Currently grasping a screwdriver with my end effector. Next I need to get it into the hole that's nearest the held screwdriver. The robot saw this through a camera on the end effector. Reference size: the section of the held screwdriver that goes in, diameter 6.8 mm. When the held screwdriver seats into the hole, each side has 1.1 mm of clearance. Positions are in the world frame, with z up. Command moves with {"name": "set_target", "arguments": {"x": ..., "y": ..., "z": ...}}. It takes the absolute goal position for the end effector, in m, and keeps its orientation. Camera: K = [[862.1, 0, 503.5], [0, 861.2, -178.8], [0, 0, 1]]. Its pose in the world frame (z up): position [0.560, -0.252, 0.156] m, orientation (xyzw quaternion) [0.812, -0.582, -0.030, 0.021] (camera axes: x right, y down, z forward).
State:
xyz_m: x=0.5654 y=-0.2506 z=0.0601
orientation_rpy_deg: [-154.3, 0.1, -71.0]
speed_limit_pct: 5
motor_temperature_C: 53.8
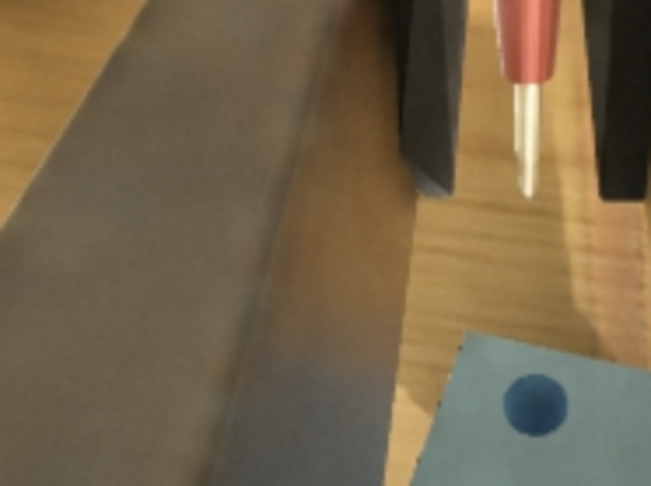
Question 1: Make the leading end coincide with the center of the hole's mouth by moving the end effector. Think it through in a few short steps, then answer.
Now at x=0.5654 y=-0.2506 z=0.0601
Move by x=-0.0293 y=-0.0110 z=-0.0046
x: 0.5654 - 0.0293 = 0.5361
y: -0.2506 - 0.0110 = -0.2616
z: 0.0601 - 0.0046 = 0.0555
Final answer: {"name": "set_target", "arguments": {"x": 0.5361, "y": -0.2616, "z": 0.0555}}
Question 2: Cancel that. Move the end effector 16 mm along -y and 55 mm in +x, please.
{"name": "set_target", "arguments": {"x": 0.6204, "y": -0.2666, "z": 0.0601}}
